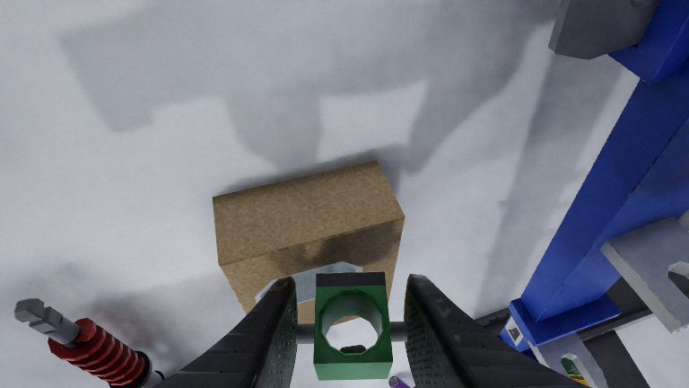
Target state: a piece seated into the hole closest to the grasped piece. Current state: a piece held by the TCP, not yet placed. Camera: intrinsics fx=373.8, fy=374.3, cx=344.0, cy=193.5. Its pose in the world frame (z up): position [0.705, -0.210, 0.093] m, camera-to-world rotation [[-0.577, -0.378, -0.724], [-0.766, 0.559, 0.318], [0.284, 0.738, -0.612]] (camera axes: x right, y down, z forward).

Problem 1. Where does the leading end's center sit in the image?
[350, 285]

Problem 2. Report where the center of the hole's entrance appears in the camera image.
[310, 286]

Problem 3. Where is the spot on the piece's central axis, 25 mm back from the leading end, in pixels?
[352, 363]

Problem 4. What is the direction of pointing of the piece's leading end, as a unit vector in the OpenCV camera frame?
[-0.02, -0.78, 0.62]

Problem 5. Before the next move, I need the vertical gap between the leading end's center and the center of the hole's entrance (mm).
10.0 mm

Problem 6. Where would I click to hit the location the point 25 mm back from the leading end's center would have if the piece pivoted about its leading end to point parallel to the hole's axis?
[375, 359]

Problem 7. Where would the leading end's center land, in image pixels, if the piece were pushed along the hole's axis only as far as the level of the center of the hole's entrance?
[342, 260]

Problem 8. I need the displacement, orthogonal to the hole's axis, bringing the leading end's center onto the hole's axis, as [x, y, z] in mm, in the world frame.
[-3.1, 17.9, 0.0]

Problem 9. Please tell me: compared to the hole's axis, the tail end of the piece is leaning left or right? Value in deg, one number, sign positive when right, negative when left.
-15.5

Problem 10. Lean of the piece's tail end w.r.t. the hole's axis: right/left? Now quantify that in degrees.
left, 15.5 degrees

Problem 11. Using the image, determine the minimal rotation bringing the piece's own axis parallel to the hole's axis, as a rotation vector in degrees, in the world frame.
[13, -8, 0]

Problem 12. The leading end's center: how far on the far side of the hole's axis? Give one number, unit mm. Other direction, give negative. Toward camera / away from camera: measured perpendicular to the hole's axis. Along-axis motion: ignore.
-12.0

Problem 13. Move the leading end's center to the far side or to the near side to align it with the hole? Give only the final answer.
far side
